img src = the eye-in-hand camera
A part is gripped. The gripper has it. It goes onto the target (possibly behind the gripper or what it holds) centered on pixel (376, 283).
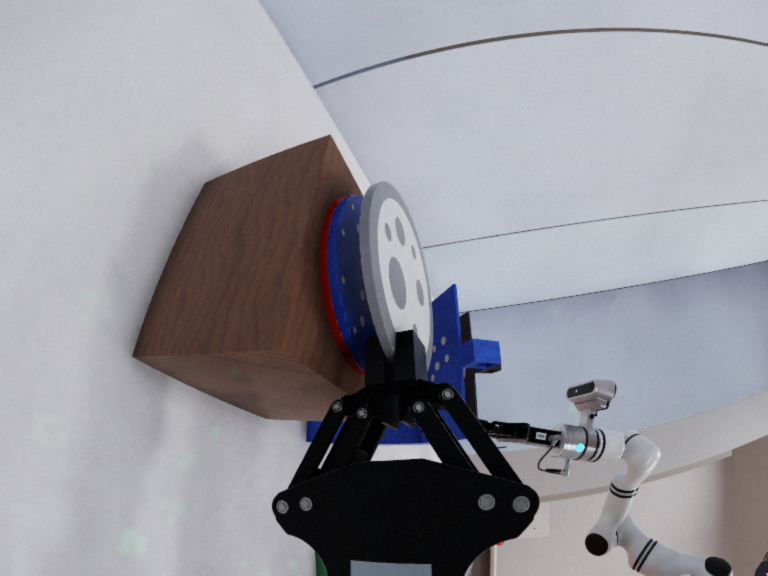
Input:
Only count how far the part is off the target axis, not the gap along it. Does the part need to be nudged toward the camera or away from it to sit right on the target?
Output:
Away from it

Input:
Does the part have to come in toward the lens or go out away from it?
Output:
out

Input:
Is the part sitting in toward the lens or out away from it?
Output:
in
